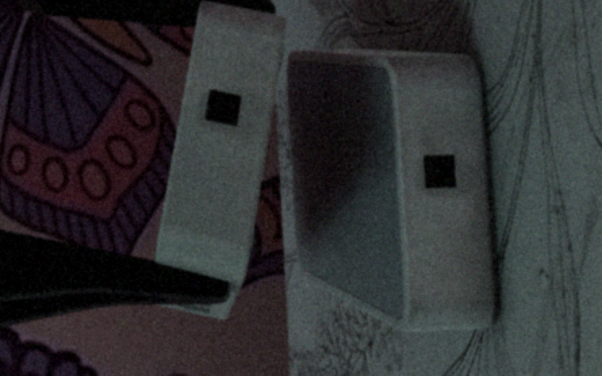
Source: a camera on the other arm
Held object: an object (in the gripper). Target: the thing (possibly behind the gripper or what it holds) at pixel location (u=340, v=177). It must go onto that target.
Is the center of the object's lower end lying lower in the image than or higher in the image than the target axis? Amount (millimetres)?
higher, 0.2 mm
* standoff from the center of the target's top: 23.5 mm
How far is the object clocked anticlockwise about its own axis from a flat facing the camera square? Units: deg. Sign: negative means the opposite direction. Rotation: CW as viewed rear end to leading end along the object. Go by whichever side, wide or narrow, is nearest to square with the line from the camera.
11
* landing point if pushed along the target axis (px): (344, 176)
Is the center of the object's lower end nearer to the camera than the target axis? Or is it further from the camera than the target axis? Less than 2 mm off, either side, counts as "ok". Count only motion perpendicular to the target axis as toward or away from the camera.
nearer
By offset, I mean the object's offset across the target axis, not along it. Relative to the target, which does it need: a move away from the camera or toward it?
away
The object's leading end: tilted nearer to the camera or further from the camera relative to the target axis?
nearer
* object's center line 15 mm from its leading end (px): (201, 166)
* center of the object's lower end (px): (257, 178)
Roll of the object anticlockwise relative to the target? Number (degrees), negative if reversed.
15
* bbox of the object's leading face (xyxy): [228, 10, 291, 323]
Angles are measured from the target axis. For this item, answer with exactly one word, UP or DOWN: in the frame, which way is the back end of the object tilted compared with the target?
UP
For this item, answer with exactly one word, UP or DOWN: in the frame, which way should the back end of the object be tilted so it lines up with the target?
DOWN
